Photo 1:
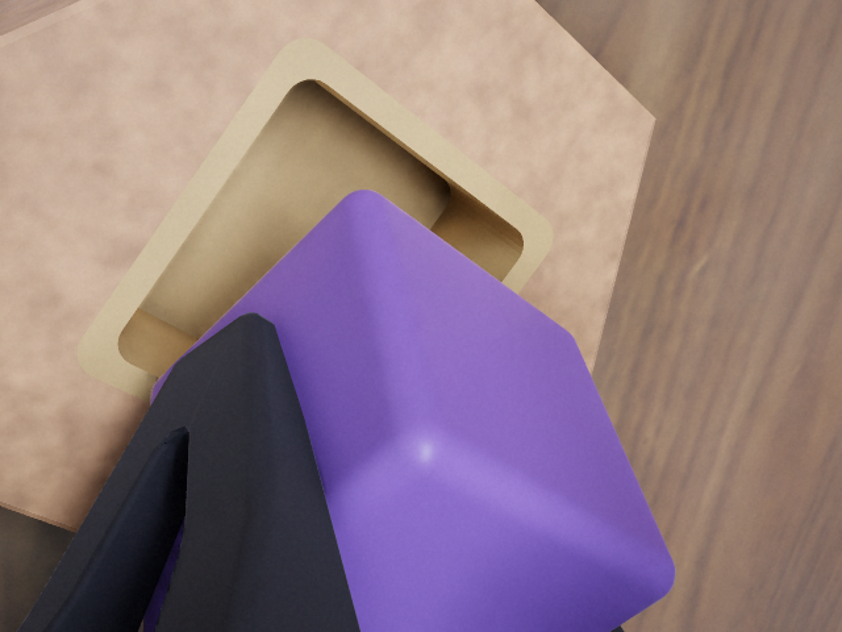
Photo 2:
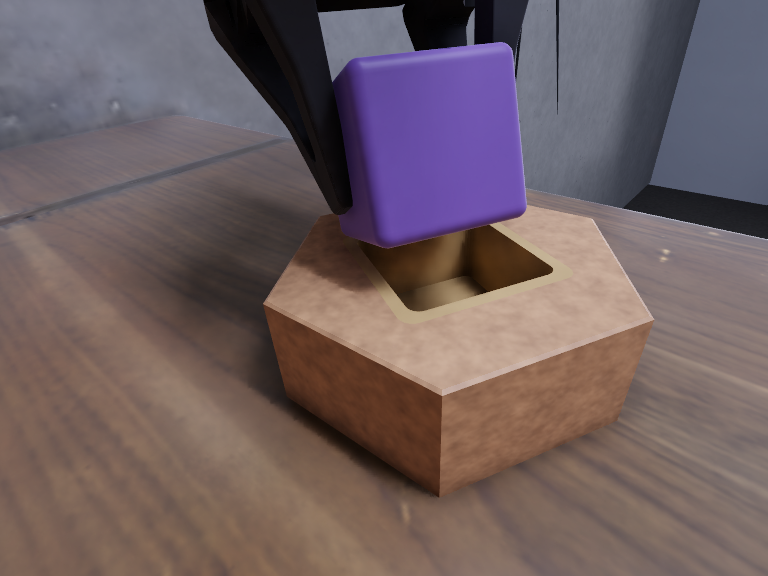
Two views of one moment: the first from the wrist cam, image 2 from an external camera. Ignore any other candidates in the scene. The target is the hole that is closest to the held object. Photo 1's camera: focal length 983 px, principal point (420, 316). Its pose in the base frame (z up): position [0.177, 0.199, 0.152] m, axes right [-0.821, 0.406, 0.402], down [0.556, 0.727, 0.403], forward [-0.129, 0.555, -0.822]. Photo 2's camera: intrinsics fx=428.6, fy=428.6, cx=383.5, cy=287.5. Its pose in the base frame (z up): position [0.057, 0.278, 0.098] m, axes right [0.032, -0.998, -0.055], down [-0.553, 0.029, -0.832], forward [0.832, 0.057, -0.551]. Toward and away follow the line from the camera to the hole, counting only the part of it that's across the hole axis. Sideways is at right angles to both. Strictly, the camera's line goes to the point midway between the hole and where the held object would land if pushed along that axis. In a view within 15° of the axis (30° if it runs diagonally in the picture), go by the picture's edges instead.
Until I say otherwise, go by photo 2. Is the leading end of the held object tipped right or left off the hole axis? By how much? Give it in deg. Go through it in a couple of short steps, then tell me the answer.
Leading end at (426, 228)
30 mm back along its center line: (409, 118)
If it were straight, that would be at (426, 118)
The difference has a component of 18.3 px left
At about 3.86 px/mm, that's 18.3 / 3.86 = 4.7 mm
Its tail end leans asin(4.7 / 30) = 9° that way, so its leading end points right
So: 9° right
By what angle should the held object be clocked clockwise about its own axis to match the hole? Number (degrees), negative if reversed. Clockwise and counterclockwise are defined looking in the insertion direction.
-1
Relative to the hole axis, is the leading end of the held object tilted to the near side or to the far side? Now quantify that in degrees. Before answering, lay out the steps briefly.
If it were straight, the held object would be seen about 64° from end-on
It's seen about 82° from end-on
Its tail end leans 82 - 64 = 18° to the far side, so its leading end points to the near side
So: 18° to the near side
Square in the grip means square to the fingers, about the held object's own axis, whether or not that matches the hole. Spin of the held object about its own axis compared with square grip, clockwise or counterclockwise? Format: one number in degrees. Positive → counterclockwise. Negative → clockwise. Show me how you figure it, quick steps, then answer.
Across its leading end, its midline runs from (359, 243) to (487, 214)
Square in the fingers, that would run from (359, 243) to (488, 214)
So it's rolled about 1° counterclockwise
So: 1
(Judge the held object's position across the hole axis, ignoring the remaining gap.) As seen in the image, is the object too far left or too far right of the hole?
Too far left
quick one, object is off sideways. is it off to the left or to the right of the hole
to the left
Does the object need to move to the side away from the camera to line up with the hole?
No
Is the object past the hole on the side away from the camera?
Yes
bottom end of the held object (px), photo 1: (366, 356)
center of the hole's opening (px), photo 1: (335, 292)
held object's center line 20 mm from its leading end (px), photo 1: (390, 471)
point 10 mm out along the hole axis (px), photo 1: (360, 322)
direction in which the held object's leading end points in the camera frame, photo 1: [-0.18, -0.65, 0.74]
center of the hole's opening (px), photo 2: (447, 254)
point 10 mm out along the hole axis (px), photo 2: (448, 223)
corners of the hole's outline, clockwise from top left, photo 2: (354, 240), (472, 213), (558, 271), (411, 314)
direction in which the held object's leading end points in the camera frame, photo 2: [0.18, 0.95, 0.26]
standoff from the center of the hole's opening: 8.1 mm
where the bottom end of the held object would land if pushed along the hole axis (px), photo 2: (426, 252)
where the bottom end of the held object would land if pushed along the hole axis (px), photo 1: (346, 331)
